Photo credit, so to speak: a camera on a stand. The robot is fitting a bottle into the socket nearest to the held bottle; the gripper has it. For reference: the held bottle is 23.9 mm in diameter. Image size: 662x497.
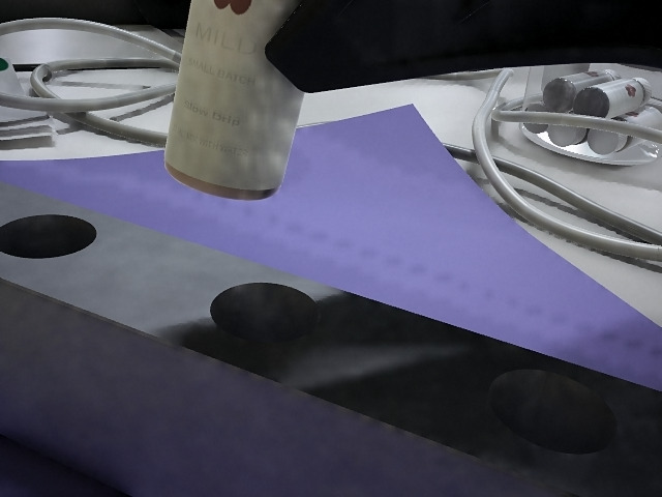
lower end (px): (221, 180)
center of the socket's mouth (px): (265, 310)
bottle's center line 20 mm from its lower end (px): (242, 82)
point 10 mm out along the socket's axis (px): (268, 272)
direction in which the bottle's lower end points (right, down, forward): [-0.26, 0.89, 0.37]
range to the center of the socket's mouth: 15.8 cm
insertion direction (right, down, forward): [-0.11, 0.88, 0.45]
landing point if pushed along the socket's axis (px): (216, 315)

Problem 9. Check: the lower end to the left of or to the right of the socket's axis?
left

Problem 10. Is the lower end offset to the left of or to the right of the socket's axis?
left

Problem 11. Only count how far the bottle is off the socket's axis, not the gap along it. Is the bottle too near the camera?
Yes

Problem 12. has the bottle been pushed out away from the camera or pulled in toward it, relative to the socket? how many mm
pulled in toward the camera, 3.1 mm

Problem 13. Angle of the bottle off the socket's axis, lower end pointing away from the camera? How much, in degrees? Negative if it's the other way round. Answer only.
-4.0

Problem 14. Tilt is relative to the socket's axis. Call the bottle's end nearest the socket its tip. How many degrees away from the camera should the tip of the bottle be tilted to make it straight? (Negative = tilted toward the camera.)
4.0°

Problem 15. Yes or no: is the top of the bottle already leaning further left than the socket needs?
no

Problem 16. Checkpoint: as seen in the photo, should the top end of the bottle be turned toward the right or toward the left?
left
